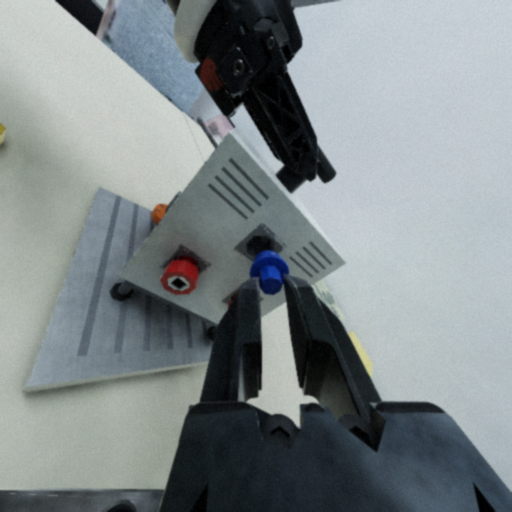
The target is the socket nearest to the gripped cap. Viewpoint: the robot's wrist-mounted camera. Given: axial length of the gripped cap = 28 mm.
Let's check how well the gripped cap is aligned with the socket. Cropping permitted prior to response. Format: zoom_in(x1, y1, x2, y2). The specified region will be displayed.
zoom_in(210, 200, 310, 300)
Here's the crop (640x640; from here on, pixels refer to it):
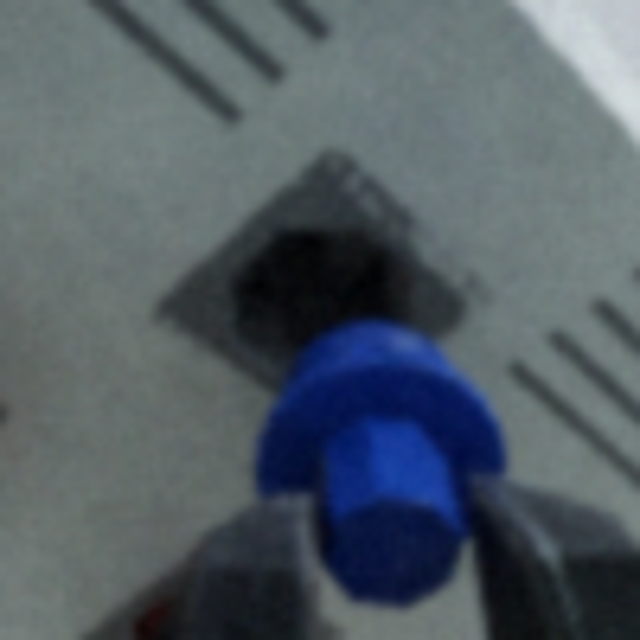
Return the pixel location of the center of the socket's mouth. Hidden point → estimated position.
[318, 306]
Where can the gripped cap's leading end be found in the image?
[367, 392]
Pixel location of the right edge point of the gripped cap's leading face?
[450, 380]
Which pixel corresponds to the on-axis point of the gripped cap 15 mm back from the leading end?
[380, 470]
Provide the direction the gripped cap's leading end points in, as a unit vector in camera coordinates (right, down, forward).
[-0.02, -0.45, 0.89]
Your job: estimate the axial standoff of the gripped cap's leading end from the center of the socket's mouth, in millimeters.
13.4
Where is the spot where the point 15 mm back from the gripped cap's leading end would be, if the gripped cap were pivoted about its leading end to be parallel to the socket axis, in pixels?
[385, 491]
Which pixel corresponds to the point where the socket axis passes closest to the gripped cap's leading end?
[328, 378]
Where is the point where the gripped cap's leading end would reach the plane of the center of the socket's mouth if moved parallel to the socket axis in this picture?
[354, 320]
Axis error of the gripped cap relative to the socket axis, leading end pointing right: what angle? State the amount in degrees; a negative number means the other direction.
+1
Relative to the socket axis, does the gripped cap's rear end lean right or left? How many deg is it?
1 deg left
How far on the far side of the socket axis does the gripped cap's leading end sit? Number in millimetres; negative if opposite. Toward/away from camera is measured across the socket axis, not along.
+2.6
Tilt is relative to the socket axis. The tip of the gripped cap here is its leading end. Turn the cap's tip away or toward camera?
toward
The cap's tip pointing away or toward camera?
away
